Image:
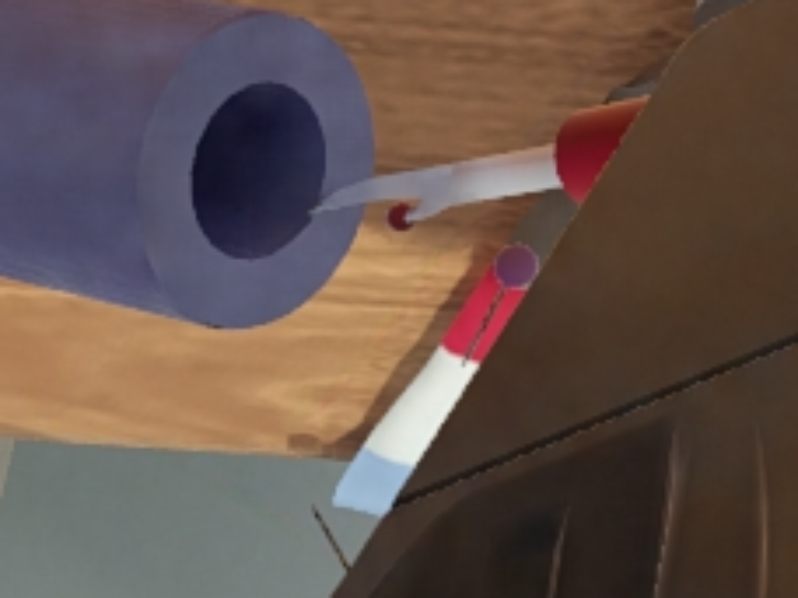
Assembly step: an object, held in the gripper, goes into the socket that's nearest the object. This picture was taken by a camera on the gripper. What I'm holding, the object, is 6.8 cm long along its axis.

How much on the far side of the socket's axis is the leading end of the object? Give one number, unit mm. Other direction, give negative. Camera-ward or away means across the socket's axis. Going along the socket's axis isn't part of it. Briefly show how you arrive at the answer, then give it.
Leading end at (306, 208), socket at (261, 172)
Gap along the axis ≈ 0.7 mm
Pushed straight in, it lands at (298, 207)
Its miss has a component of 44.2 px to the far side
Scale that way ≈ 11.04 px/mm
Offset = 44.2 / 11.04 = 4.0 mm
So: 4.0

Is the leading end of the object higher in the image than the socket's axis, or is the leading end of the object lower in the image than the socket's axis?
Lower

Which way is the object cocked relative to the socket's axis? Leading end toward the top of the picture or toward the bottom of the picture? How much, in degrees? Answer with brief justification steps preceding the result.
Leading end at (306, 208)
20 mm back along its center line: (499, 173)
If it were straight, that would be at (539, 256)
The difference has a component of 73.0 px toward the top of the picture
At about 16.19 px/mm, that's 73.0 / 16.19 = 4.5 mm
Its tail end leans asin(4.5 / 20) = 13° that way, so its leading end points toward the bottom of the picture
So: Down, 13 degrees

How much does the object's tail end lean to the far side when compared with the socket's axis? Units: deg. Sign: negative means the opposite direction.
-13
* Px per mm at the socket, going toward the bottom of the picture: 15.4
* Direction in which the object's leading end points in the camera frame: [-0.75, 0.12, 0.65]
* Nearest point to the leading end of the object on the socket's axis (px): (269, 173)
